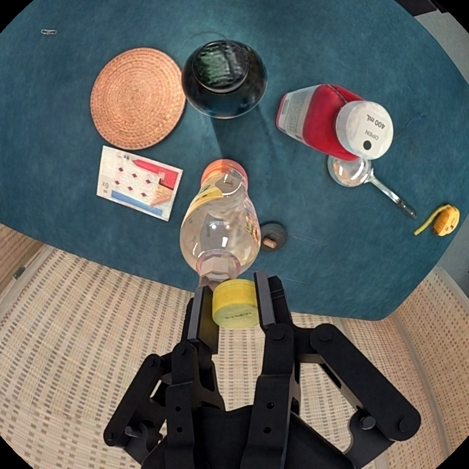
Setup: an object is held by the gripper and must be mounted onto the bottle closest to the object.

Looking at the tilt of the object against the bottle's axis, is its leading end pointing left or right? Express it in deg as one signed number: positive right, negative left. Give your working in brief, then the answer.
Leading end at [237, 294]
10 mm back along its center line: [238, 308]
If it were straight, that would be at [238, 307]
The difference has a component of 0.3 px right
At about 1.72 px/mm, that's 0.3 / 1.72 = 0.2 mm
Its rear end leans asin(0.2 / 10) = 1° that way, so its leading end points left
=> -1
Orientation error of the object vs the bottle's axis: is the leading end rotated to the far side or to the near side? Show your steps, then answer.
If it were straight, the object would be seen about 49° from end-on
It's seen about 53° from end-on
Its rear end leans 53 - 49 = 4° to the far side, so its leading end points to the near side
=> Near side
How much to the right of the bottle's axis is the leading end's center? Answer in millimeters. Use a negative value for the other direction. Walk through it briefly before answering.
Leading end at [237, 294], bottle at [217, 284]
Gap along the axis ≈ 8.8 mm
Pushed straight on, it lands at [237, 284]
Its miss has a component of 20.6 px right
Scale that way ≈ 1.56 px/mm
Offset = 20.6 / 1.56 = 13.2 mm
=> 13.2
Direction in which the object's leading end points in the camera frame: [-0.03, -0.60, 0.80]
